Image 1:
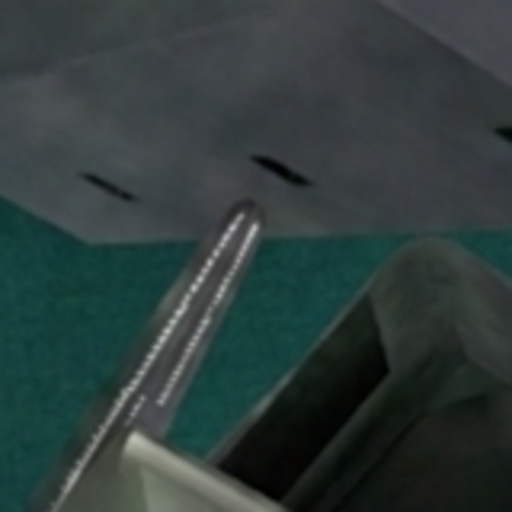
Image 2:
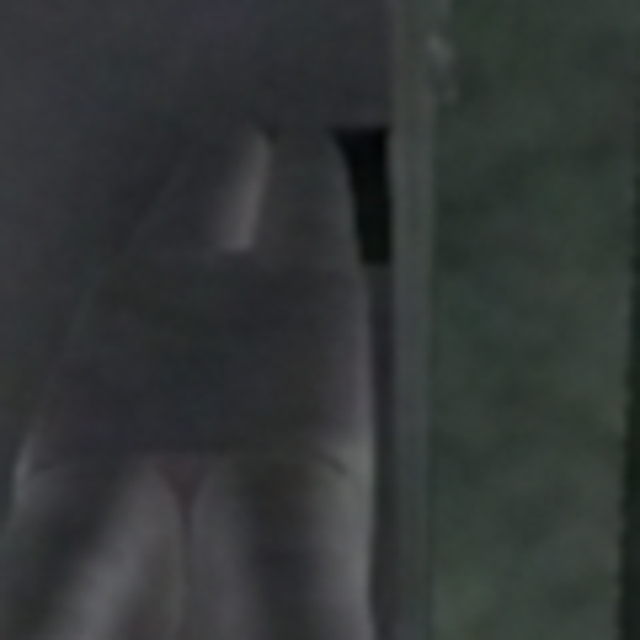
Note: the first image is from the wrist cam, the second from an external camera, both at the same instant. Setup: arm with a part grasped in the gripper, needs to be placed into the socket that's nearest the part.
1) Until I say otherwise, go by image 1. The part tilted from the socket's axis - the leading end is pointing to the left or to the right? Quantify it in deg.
right, 7°
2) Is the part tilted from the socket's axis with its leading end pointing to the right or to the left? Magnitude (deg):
right, 7°
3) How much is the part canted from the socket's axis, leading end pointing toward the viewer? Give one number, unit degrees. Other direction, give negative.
8
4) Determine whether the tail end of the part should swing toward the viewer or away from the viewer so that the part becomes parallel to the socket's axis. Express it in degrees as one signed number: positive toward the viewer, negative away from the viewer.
8
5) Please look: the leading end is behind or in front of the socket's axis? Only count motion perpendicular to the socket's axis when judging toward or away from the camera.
in front
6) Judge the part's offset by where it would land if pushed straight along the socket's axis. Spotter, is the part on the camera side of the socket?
Yes
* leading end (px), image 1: (255, 203)
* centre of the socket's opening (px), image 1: (280, 170)
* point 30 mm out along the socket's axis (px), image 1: (147, 473)
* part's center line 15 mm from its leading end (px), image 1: (169, 348)
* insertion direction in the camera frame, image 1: [0.40, -0.91, 0.10]
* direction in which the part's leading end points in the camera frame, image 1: [0.51, -0.86, -0.03]
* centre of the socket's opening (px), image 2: (335, 209)
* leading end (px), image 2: (272, 159)
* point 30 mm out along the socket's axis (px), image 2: (353, 274)
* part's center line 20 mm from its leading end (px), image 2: (229, 347)
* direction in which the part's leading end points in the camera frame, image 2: [-0.10, -0.24, 0.97]
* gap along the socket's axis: 4.1 mm
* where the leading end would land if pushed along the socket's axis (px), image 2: (272, 153)
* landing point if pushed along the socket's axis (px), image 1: (274, 161)
